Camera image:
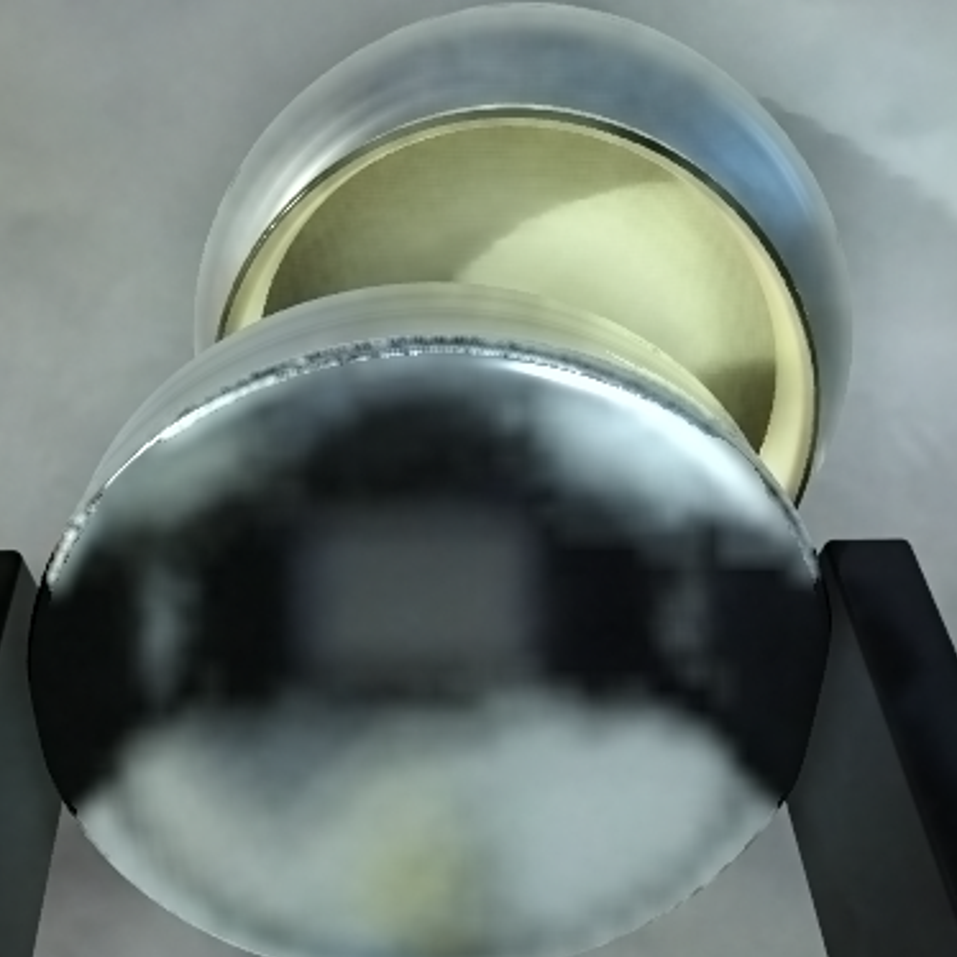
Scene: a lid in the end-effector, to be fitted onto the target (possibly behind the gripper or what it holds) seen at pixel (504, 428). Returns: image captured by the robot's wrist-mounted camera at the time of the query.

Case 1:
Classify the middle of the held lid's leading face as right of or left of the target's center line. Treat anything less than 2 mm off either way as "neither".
left

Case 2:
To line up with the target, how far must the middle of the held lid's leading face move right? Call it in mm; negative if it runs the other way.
+3.9

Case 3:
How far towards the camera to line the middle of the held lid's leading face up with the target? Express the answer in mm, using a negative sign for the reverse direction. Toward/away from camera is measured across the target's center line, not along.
+15.1

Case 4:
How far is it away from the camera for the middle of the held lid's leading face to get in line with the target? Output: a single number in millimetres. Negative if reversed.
-15.1

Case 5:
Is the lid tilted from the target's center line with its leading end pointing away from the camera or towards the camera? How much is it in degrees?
4° towards

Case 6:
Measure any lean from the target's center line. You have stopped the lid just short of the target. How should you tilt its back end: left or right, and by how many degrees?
Left, 9°

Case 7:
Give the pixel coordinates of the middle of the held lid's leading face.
(430, 623)

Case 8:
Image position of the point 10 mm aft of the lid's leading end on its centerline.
(435, 695)

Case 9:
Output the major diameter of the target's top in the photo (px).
613

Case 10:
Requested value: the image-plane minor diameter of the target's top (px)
577

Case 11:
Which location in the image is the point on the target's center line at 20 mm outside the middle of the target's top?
(495, 513)

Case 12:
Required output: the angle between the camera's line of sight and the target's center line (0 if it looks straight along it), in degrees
19

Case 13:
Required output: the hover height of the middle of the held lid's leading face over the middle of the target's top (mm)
12.6

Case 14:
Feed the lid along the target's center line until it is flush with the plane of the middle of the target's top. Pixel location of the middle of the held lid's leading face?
(443, 560)
